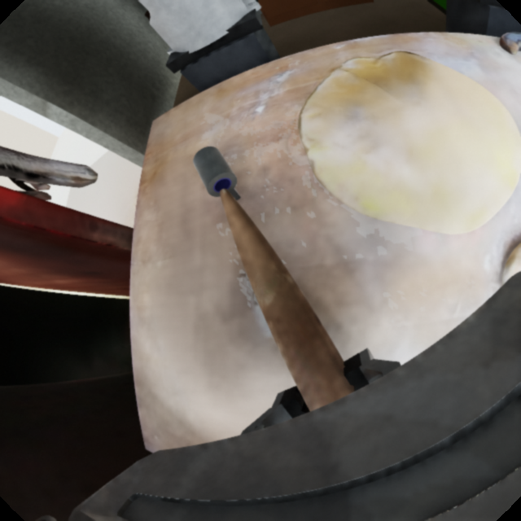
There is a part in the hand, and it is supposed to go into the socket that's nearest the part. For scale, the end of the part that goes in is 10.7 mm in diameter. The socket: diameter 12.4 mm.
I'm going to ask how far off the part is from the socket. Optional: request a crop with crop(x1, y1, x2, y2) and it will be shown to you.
crop(180, 150, 280, 250)
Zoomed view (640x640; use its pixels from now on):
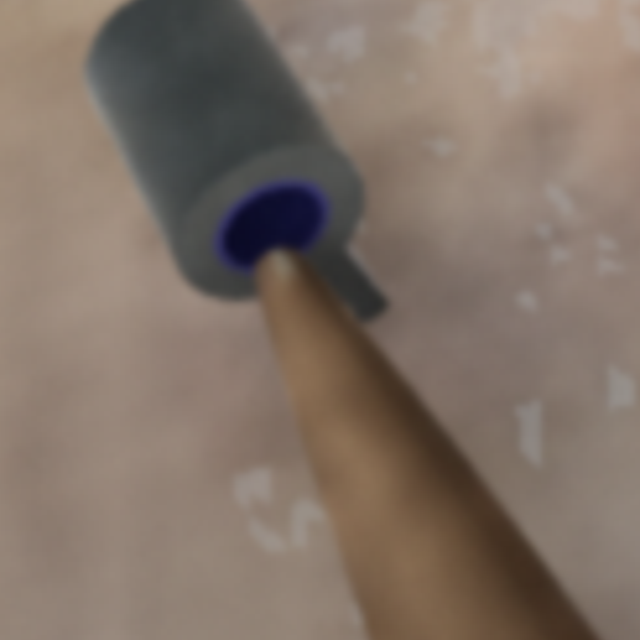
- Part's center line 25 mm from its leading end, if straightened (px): (362,414)
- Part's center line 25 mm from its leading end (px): (354,410)
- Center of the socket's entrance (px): (272,227)

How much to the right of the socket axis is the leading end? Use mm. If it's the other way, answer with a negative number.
-2
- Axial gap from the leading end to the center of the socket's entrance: 3 mm

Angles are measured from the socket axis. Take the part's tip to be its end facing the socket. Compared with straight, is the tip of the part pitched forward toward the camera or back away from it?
The tip is pitched back away from the camera.
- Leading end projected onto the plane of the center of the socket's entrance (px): (266,245)

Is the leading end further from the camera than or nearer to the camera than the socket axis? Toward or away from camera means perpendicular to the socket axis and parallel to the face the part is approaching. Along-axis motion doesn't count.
Further
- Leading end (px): (275,261)
